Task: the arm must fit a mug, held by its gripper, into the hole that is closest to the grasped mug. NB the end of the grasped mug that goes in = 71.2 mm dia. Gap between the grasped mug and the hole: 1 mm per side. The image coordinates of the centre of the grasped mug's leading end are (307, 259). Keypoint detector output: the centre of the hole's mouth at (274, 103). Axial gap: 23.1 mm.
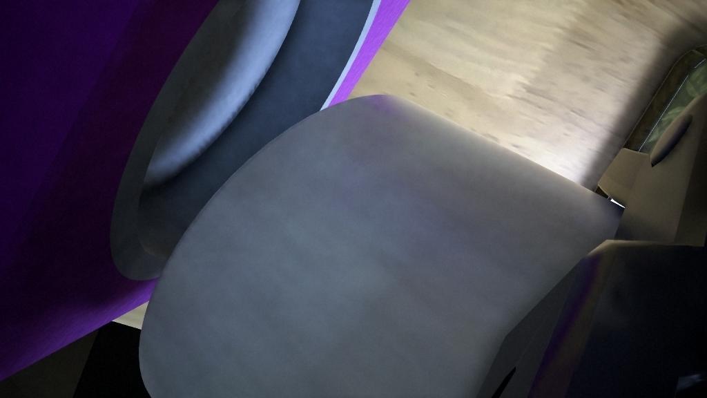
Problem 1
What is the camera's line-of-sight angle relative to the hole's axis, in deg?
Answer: 73
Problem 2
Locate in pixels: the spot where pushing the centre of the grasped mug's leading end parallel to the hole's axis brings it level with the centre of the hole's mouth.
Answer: (208, 187)
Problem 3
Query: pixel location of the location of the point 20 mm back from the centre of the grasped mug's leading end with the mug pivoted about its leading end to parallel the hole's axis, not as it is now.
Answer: (396, 323)
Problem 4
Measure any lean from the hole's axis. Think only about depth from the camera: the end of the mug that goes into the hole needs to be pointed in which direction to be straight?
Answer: Toward the camera
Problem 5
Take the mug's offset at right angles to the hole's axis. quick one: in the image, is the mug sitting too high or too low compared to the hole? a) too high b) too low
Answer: b
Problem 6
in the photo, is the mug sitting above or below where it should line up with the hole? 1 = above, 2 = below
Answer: 2
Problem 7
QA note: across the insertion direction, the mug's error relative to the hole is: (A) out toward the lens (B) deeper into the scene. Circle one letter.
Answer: A
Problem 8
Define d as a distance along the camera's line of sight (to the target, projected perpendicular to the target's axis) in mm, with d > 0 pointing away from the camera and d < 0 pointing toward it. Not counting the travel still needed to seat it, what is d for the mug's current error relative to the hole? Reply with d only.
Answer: -2.7
